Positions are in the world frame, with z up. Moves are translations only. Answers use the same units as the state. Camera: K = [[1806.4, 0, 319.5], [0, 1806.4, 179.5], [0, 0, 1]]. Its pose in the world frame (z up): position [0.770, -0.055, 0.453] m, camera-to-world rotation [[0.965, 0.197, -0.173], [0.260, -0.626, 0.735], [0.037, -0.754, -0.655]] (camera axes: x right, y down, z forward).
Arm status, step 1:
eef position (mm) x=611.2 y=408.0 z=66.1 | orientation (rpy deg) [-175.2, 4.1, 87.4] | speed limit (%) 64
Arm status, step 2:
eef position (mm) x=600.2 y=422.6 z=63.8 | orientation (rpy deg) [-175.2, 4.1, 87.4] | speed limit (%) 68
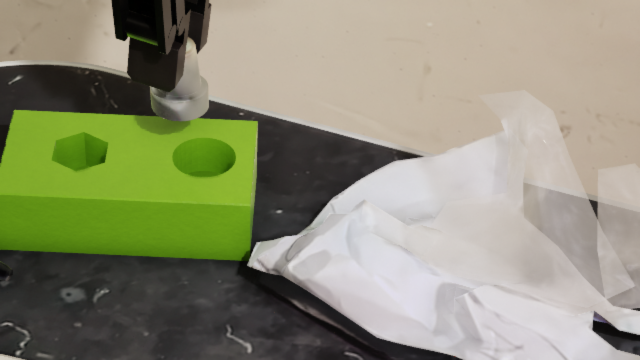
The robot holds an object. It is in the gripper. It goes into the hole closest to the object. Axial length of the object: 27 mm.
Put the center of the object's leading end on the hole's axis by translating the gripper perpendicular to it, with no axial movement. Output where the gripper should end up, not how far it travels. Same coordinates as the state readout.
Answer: x=609.4 y=421.6 z=63.8
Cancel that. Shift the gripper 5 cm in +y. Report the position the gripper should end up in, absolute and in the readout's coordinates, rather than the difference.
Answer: x=600.2 y=472.6 z=63.8
